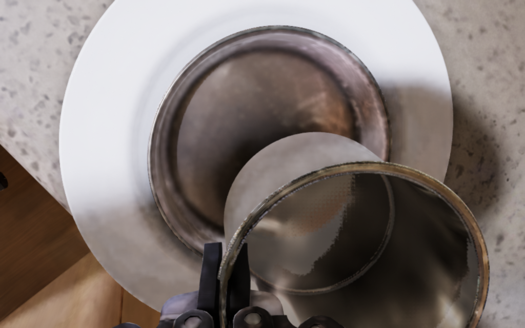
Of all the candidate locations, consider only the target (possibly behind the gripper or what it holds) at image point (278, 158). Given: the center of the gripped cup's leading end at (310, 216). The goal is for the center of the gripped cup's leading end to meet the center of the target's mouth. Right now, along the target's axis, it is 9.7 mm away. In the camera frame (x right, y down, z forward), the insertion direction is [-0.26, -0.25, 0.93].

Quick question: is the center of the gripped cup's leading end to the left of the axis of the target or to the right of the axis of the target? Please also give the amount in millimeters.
Right, 15 mm

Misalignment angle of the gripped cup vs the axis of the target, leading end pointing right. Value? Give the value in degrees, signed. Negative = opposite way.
+9.1

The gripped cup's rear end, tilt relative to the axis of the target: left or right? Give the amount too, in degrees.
Left, 9.1°

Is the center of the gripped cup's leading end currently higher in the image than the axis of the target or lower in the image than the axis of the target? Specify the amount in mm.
Lower, 30 mm

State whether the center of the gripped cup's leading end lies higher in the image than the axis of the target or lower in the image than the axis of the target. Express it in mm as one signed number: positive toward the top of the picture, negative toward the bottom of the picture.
-30
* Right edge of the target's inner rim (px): (388, 151)
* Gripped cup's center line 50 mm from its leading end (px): (335, 260)
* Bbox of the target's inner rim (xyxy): [152, 31, 388, 269]
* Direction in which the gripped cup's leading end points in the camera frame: [-0.10, -0.25, 0.96]
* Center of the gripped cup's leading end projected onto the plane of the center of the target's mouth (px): (304, 210)
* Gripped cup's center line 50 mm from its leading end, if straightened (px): (353, 259)
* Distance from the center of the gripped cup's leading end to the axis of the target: 34 mm
